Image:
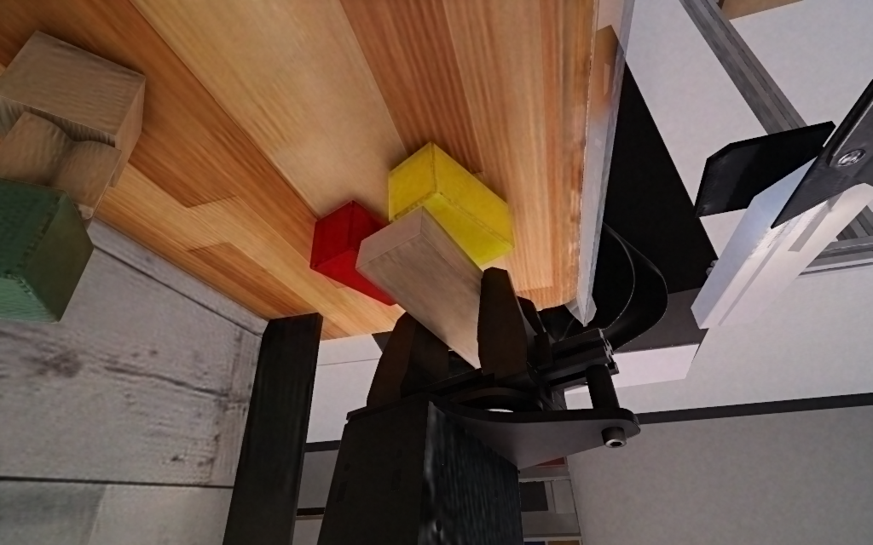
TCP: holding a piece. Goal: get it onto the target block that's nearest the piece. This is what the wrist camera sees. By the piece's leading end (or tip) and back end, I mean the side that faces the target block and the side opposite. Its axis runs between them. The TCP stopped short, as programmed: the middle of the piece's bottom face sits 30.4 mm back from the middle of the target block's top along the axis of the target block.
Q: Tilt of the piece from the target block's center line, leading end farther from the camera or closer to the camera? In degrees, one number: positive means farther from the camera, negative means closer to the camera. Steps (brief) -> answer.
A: Leading end at (460,292)
10 mm back along its center line: (461,311)
If it were straight, that would be at (462,314)
The difference has a component of 2.5 px closer to the camera
At about 1.04 px/mm, that's 2.5 / 1.04 = 2.4 mm
Its back end leans asin(2.4 / 10) = 14° that way, so its leading end points farther from the camera
So: +14
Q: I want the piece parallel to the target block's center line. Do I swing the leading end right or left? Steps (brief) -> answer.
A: Leading end at (460,292)
10 mm back along its center line: (461,311)
If it were straight, that would be at (462,314)
The difference has a component of 1.1 px left
At about 2.52 px/mm, that's 1.1 / 2.52 = 0.4 mm
Its back end leans asin(0.4 / 10) = 2° that way, so its leading end points right
So: left
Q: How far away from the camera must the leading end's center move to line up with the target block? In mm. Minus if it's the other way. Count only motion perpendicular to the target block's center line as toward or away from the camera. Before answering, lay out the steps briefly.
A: Leading end at (460,292), target block at (456,237)
Gap along the axis ≈ 30.4 mm
Pushed straight on, it lands at (455,232)
Its miss has a component of 5.1 px closer to the camera
Scale that way ≈ 1.27 px/mm
Offset = 5.1 / 1.27 = 4.0 mm
So: +4.0
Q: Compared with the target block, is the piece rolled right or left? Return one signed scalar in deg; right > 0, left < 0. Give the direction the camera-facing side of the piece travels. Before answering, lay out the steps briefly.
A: Across its leading end, its midline runs from (433,304) to (490,279)
Matched to the target block, that would run from (435,306) to (488,277)
So it's rolled about 6° right
So: +6
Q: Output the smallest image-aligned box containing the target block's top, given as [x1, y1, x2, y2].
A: [386, 191, 517, 271]
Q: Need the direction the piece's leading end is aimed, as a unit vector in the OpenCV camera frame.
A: [0.02, -0.72, 0.69]
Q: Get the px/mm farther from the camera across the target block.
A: 1.3
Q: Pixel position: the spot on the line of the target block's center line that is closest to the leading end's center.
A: (461,296)
